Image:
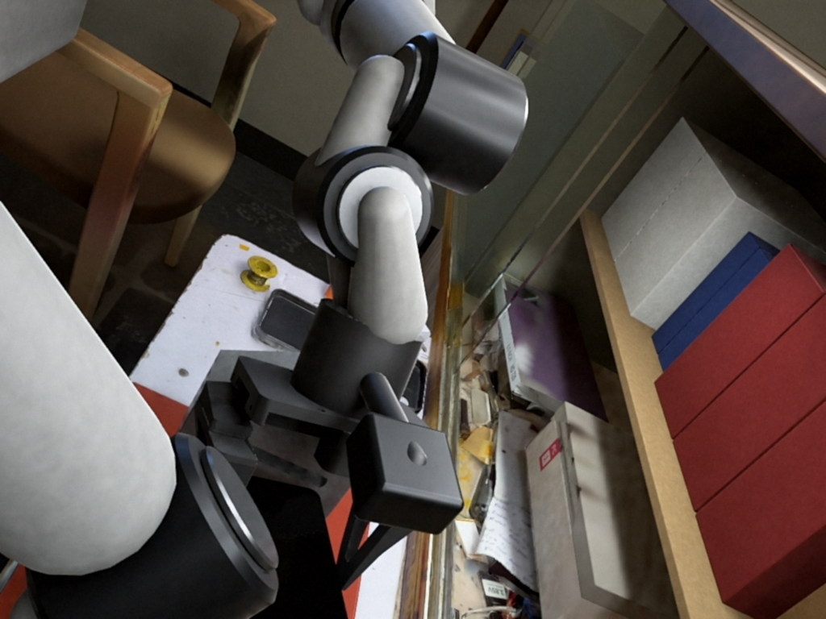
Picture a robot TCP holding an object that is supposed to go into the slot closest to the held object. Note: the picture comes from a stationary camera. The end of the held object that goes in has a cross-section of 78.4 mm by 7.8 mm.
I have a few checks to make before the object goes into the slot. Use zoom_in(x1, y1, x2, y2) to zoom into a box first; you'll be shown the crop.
zoom_in(100, 299, 420, 619)
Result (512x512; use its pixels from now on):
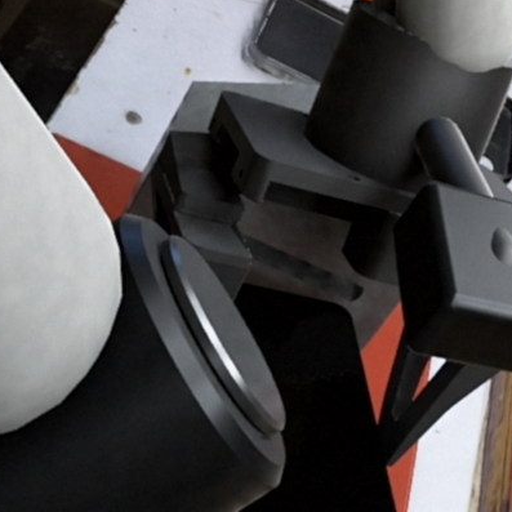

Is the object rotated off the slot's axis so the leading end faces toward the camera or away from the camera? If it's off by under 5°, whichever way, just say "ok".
Away

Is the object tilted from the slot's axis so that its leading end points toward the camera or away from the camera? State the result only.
Away

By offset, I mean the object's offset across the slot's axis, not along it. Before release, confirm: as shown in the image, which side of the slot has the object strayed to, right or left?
Left

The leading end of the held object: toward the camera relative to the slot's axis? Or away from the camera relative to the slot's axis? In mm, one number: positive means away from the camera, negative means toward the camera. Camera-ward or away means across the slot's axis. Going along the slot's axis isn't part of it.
2

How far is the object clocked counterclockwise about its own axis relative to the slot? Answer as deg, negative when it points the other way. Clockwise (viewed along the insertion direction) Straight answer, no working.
0

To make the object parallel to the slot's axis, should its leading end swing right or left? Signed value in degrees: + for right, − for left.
17

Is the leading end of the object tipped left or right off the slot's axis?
Left
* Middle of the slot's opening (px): (267, 255)
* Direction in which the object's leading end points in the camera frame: [-0.26, -0.51, 0.82]

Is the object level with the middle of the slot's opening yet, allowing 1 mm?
No
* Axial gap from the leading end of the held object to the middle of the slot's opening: 18 mm
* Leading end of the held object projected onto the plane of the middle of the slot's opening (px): (264, 257)
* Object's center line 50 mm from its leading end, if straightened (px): (223, 395)
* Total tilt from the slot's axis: 18°
